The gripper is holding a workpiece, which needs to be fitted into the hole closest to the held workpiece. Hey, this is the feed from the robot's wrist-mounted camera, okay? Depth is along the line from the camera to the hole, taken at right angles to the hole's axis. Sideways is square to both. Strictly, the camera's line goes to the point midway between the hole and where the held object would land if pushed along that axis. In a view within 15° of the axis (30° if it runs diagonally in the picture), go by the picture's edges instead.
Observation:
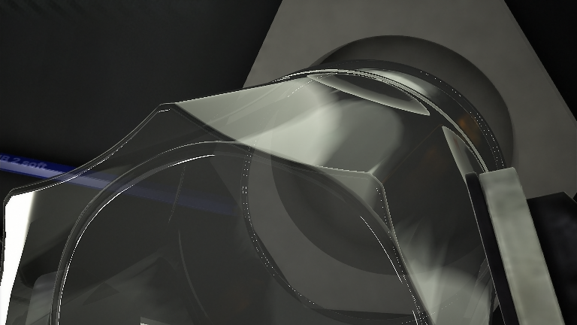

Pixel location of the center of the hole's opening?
(388, 160)
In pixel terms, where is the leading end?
(367, 196)
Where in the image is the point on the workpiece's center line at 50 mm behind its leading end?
(330, 236)
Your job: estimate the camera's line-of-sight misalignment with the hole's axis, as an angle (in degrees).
15°
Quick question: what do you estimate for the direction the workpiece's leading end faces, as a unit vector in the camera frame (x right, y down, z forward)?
[0.28, -0.12, 0.95]
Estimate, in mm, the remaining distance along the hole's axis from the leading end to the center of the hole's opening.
Can't tell exactly when looking along the axis: probably 22 to 44 mm. A look from the side would settle it.
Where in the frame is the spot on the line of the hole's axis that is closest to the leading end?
(376, 186)
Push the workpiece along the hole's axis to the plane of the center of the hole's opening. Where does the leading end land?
(381, 169)
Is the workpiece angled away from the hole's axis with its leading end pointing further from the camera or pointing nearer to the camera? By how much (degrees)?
further, 6°
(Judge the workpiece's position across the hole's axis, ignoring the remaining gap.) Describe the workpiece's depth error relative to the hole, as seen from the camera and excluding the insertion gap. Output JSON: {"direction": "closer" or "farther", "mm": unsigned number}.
{"direction": "farther", "mm": 4}
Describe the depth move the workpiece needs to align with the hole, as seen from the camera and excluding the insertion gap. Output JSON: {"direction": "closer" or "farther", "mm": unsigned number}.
{"direction": "closer", "mm": 4}
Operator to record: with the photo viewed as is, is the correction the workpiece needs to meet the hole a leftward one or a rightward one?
Rightward
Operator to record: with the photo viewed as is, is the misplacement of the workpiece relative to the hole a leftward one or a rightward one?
Leftward
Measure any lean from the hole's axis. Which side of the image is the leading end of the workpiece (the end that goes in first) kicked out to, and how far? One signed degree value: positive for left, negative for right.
-4°
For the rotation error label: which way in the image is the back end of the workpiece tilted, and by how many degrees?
Left, 4°
